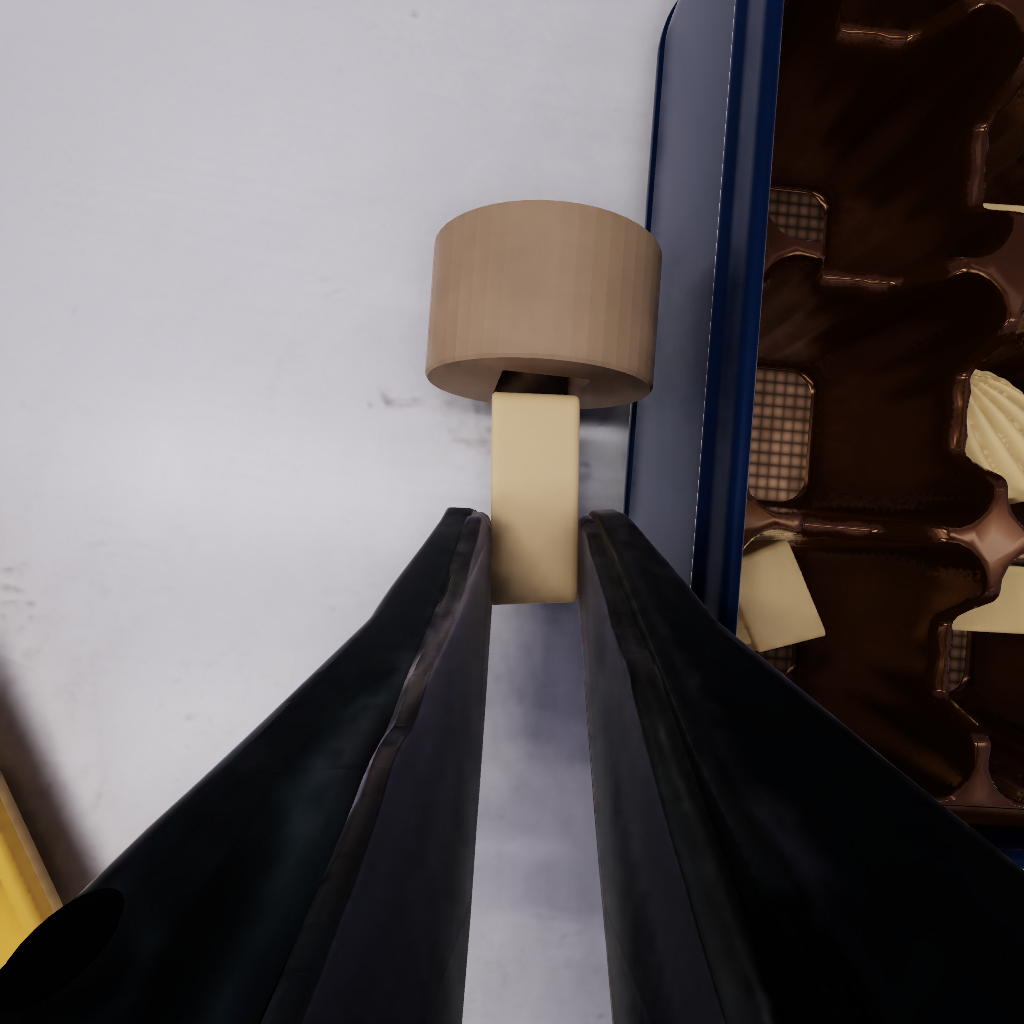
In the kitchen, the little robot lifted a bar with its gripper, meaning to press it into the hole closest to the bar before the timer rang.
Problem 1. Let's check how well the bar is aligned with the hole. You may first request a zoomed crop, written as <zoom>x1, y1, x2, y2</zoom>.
<zoom>380, 330, 710, 660</zoom>
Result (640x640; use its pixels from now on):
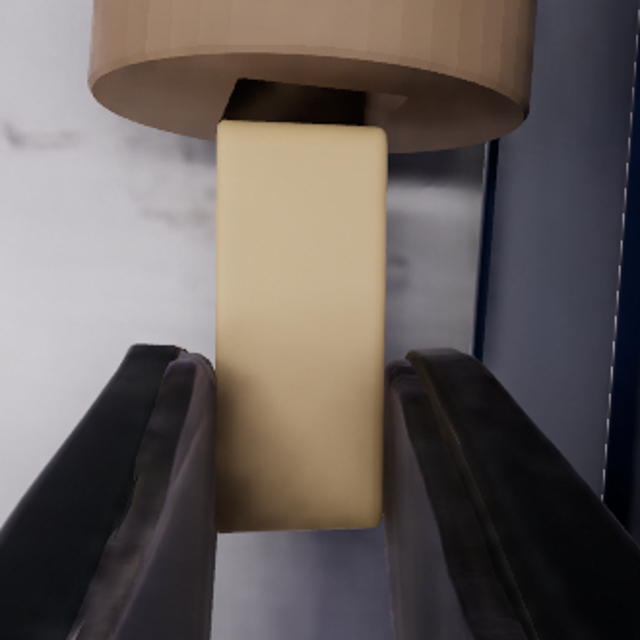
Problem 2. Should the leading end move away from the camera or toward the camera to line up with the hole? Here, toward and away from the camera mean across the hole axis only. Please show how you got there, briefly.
Leading end at (304, 135), hole at (306, 112)
Gap along the axis ≈ 3.0 mm
Pushed straight in, it lands at (307, 103)
Its miss has a component of 9.3 px toward the camera
Scale that way ≈ 2.36 px/mm
Offset = 9.3 / 2.36 = 3.9 mm
Answer: away
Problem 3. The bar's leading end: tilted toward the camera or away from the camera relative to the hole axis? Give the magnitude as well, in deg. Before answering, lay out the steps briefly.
Leading end at (304, 135)
30 mm back along its center line: (303, 456)
If it were straight, that would be at (281, 456)
The difference has a component of 1.1 px away from the camera
At about 0.89 px/mm, that's 1.1 / 0.89 = 1.2 mm
Its rear end leans asin(1.2 / 30) = 2° that way, so its leading end points toward the camera
Answer: 2° toward
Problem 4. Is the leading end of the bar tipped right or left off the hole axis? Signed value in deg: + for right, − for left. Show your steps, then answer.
Leading end at (304, 135)
30 mm back along its center line: (303, 456)
If it were straight, that would be at (281, 456)
The difference has a component of 21.6 px right
At about 10.7 px/mm, that's 21.6 / 10.7 = 2.0 mm
Its rear end leans asin(2.0 / 30) = 4° that way, so its leading end points left
Answer: -4
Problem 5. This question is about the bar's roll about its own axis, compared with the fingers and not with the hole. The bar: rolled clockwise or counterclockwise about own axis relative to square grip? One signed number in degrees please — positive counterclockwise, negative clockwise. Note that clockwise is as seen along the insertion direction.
+3
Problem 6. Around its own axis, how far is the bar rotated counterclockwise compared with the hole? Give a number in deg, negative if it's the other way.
+10
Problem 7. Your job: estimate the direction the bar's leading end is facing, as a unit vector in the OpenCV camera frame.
[0.00, -1.00, -0.03]
